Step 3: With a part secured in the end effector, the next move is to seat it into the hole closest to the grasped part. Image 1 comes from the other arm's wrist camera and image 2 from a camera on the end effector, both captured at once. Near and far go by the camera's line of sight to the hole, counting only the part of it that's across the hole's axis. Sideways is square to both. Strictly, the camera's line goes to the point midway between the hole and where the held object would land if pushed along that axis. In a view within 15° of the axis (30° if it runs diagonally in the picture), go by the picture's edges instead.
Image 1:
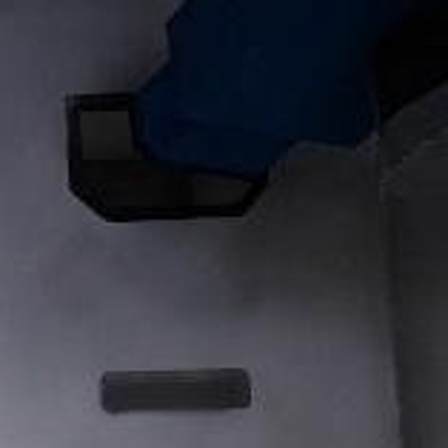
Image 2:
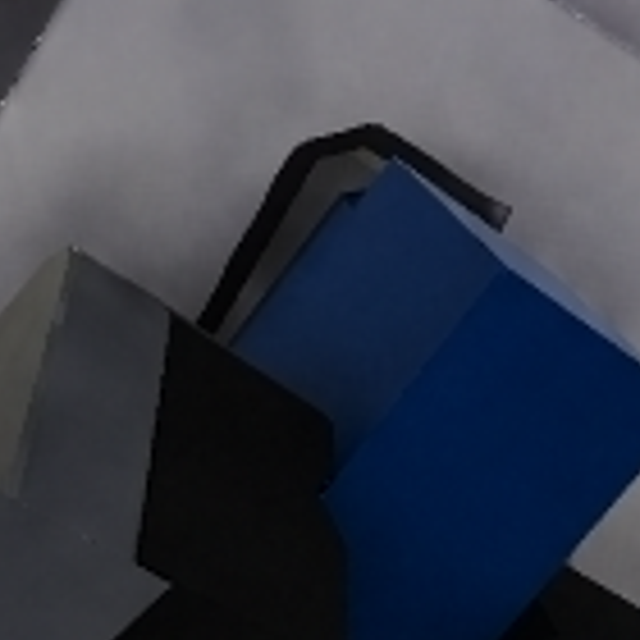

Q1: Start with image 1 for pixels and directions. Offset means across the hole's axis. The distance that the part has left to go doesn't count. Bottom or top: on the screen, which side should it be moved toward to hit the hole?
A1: top
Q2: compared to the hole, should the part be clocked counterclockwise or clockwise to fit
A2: counterclockwise
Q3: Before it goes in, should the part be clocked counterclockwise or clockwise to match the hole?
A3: counterclockwise
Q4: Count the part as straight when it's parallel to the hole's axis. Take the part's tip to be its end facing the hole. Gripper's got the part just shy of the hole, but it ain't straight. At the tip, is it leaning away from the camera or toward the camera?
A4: Toward
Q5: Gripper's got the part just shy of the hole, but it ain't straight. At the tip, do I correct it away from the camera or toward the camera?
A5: Away
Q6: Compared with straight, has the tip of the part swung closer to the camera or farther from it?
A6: closer
